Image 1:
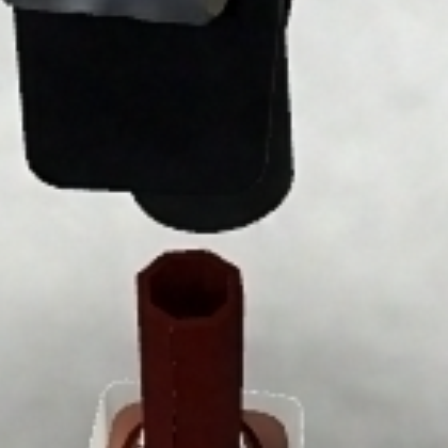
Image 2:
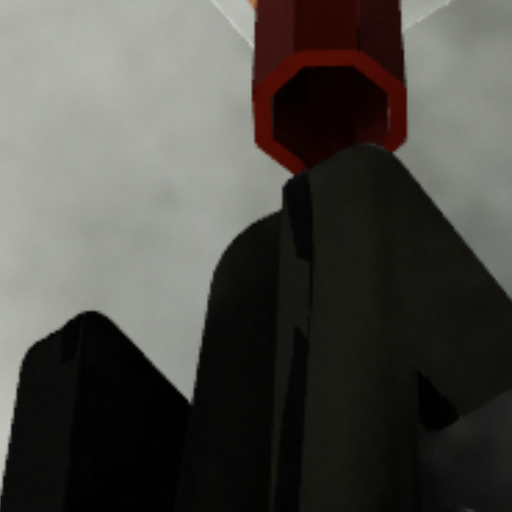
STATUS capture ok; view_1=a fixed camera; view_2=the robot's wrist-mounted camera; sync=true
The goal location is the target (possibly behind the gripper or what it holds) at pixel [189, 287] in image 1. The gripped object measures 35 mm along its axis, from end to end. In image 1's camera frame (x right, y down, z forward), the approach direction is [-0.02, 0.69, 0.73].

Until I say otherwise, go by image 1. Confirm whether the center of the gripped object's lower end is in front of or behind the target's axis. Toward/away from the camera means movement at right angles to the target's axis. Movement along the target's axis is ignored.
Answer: In front
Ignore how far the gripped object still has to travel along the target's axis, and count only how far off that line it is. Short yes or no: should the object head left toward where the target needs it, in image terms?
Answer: Yes
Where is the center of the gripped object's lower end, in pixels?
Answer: [212, 178]
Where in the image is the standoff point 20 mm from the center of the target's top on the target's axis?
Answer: [188, 155]
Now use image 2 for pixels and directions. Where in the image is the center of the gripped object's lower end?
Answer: [327, 302]
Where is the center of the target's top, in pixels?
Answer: [329, 116]
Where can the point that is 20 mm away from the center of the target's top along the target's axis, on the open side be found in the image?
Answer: [331, 267]
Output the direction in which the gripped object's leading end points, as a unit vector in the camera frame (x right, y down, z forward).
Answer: [0.09, -0.47, 0.88]
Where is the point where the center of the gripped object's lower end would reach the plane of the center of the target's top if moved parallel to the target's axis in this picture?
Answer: [326, 154]
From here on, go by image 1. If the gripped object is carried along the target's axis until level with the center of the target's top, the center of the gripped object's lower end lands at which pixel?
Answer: [211, 305]
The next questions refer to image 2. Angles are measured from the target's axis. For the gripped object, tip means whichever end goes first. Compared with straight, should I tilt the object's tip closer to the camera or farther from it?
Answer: Closer to the camera.
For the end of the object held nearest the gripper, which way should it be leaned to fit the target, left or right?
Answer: right
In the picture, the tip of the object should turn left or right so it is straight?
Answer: left
